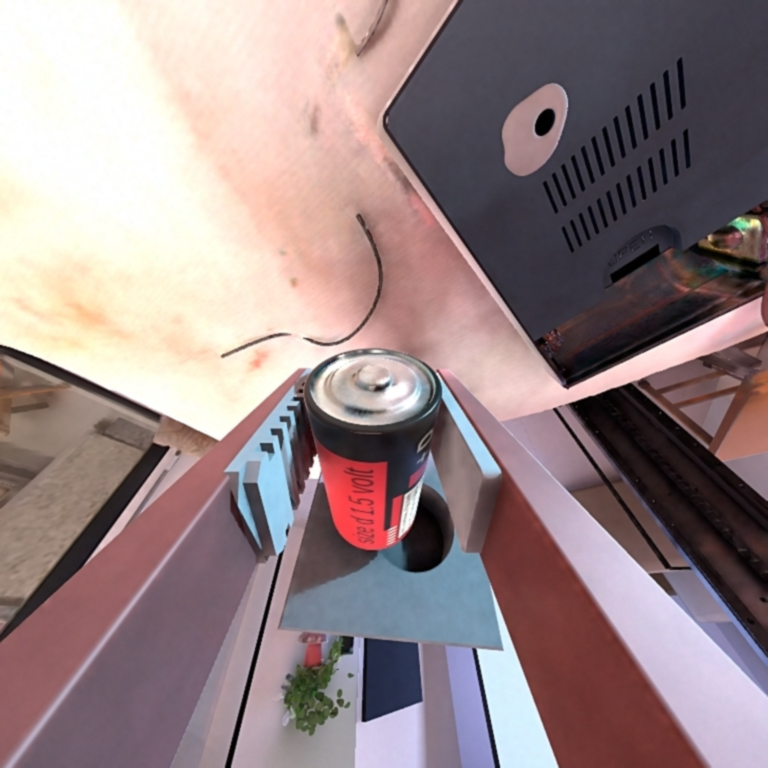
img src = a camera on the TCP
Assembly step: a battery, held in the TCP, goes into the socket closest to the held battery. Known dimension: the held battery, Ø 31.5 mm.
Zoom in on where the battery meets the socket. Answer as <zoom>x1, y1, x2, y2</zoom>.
<zoom>190, 350, 480, 640</zoom>
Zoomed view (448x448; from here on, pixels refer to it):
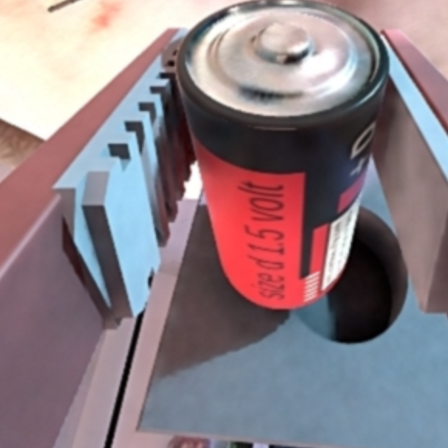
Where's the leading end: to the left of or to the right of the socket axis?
left
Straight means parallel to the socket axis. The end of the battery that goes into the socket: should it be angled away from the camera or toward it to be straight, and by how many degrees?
Away from the camera, 6°
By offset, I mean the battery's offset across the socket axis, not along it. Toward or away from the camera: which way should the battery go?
Toward the camera
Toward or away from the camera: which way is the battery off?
Away from the camera
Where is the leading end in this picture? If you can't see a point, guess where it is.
(284, 235)
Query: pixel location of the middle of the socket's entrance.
(343, 263)
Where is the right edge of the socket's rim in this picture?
(408, 273)
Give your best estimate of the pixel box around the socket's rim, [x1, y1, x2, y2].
[280, 202, 408, 343]
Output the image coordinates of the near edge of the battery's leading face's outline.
(272, 309)
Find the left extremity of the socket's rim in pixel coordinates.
(281, 254)
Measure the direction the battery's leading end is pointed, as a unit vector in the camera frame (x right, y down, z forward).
[-0.02, 0.80, 0.60]
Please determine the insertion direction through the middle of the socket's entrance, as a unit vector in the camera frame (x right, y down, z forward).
[-0.01, 0.73, 0.68]
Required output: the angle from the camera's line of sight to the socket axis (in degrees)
18°
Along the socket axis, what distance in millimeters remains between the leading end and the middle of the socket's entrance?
9 mm
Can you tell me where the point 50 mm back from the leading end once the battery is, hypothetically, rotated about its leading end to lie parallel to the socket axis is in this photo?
(277, 107)
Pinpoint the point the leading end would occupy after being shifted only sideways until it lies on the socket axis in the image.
(347, 250)
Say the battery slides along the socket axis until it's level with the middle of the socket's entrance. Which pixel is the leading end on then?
(285, 249)
